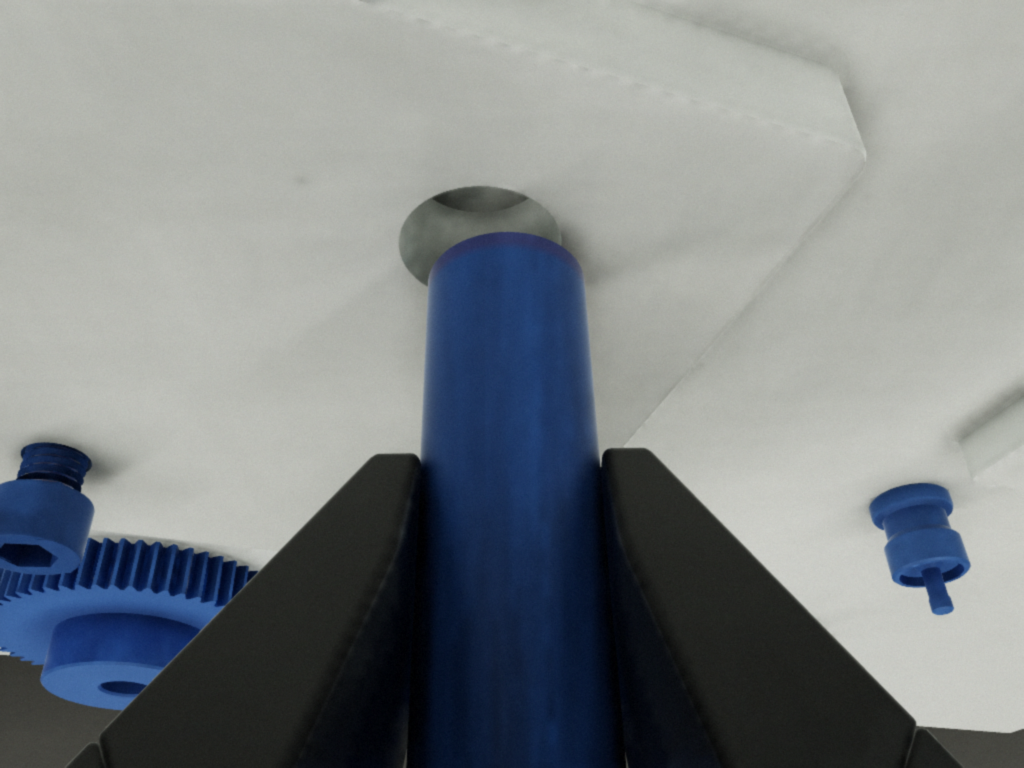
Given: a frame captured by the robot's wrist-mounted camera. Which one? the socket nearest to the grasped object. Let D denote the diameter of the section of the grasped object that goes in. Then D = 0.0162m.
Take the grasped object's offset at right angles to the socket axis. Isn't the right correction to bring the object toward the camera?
Yes
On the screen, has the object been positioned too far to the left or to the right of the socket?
It has been positioned too far to the right.
